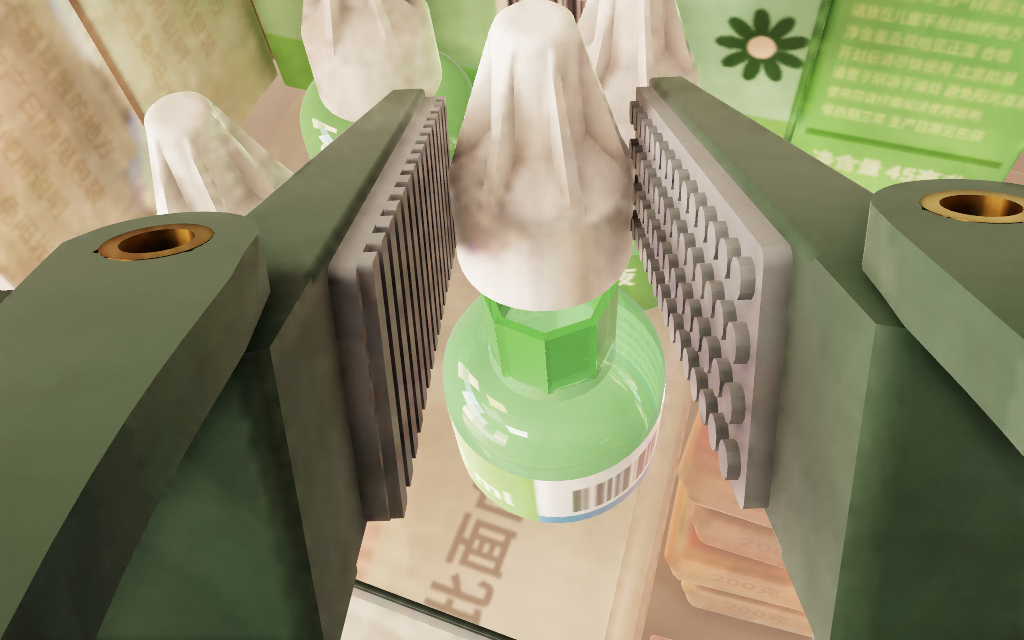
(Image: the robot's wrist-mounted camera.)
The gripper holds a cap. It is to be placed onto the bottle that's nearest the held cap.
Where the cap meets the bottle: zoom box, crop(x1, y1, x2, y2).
crop(260, 0, 810, 550)
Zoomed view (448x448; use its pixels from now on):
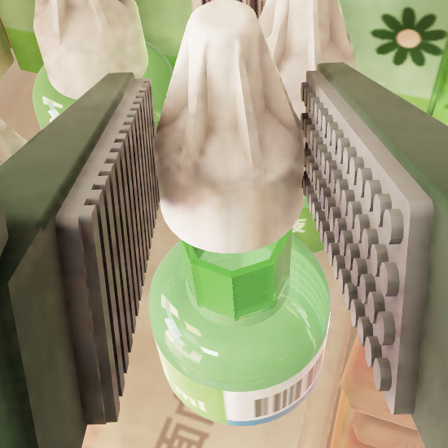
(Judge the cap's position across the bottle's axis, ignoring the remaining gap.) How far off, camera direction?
5.4 mm too far from the camera.
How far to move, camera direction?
5.4 mm toward the camera.
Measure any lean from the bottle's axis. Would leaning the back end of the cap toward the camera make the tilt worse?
No
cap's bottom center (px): (231, 198)
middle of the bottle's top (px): (234, 228)
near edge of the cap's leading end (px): (234, 254)
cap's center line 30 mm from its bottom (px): (225, 67)
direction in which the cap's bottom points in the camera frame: [0.06, 0.61, 0.79]
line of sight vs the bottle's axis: 36°
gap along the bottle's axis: 2.4 mm
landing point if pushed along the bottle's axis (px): (232, 206)
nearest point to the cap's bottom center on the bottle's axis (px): (234, 221)
